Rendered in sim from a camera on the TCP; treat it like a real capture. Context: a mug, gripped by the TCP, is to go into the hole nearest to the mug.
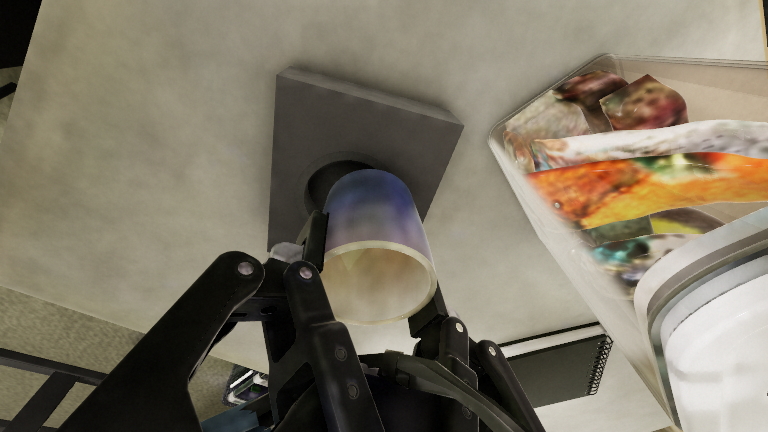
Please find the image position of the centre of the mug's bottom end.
[369, 204]
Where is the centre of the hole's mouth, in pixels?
[348, 201]
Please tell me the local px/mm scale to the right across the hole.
1.5
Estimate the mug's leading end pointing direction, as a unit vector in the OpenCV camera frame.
[-0.05, -0.63, 0.78]
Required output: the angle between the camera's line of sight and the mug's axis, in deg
36 degrees
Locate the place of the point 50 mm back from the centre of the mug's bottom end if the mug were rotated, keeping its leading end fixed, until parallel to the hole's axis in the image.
[373, 259]
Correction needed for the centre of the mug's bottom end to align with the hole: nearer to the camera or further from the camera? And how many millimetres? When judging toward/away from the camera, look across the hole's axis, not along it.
Further, 3 mm
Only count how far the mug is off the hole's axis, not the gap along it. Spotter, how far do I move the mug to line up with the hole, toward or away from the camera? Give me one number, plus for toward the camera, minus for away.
-3 mm
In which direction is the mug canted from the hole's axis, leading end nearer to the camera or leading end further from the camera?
Nearer
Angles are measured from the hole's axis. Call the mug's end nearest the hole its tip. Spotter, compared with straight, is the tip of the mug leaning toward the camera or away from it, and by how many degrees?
Toward the camera, 4°
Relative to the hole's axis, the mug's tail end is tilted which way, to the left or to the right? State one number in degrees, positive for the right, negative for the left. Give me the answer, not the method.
-1
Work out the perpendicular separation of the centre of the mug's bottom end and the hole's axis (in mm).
14 mm
